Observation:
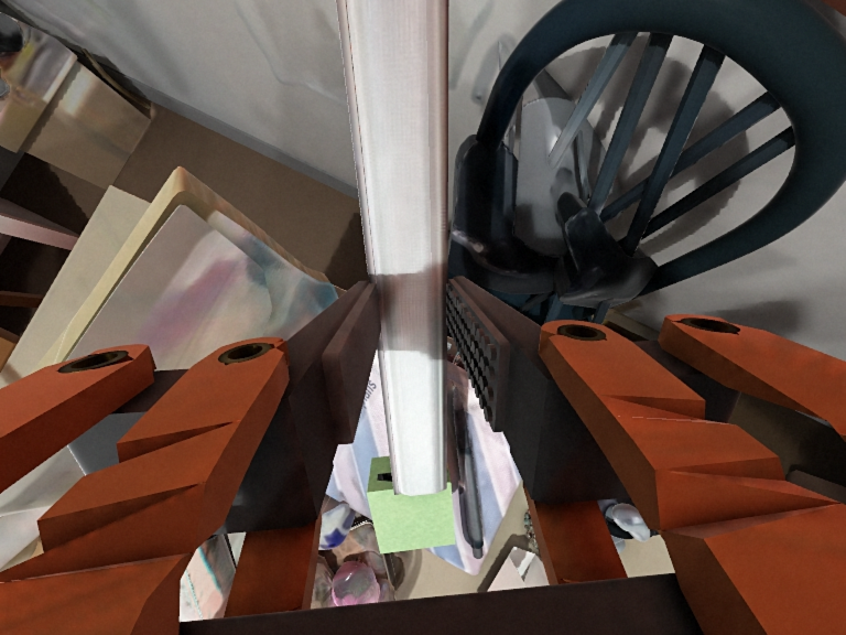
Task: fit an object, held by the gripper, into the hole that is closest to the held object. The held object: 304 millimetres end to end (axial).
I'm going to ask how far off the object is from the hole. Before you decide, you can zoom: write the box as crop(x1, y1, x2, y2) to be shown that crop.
crop(340, 270, 610, 540)
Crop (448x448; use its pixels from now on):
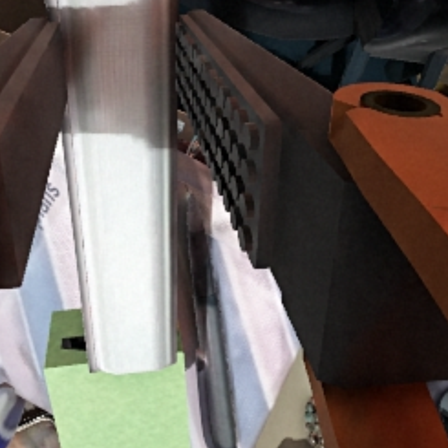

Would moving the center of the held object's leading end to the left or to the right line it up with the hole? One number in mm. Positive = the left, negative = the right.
6.1

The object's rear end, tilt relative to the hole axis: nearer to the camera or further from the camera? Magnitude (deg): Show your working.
If it were straight, the object would be seen about 37° from end-on
It's seen about 33° from end-on
Its rear end leans 37 - 33 = 4° nearer to the camera, so its leading end points further from the camera
So: Nearer, 4 degrees

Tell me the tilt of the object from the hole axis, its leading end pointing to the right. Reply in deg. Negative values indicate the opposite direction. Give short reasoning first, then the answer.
Leading end at x=133, y=368
50 mm back along its center line: x=127, y=261
If it were straight, that would be at x=118, y=255
The difference has a component of 7.4 px to the right
At about 3.25 px/mm, that's 7.4 / 3.25 = 2.3 mm
Its rear end leans asin(2.3 / 50) = 3° that way, so its leading end points to the left
So: -3

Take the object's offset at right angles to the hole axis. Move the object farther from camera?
Yes

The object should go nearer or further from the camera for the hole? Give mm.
Further, 15.1 mm.

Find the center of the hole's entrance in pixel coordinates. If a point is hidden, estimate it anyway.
x=112, y=340

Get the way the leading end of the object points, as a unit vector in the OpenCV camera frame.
[0.03, 0.92, 0.40]

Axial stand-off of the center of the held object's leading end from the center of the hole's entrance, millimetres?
3.0 mm

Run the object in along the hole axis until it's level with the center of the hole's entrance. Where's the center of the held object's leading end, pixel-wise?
x=134, y=374
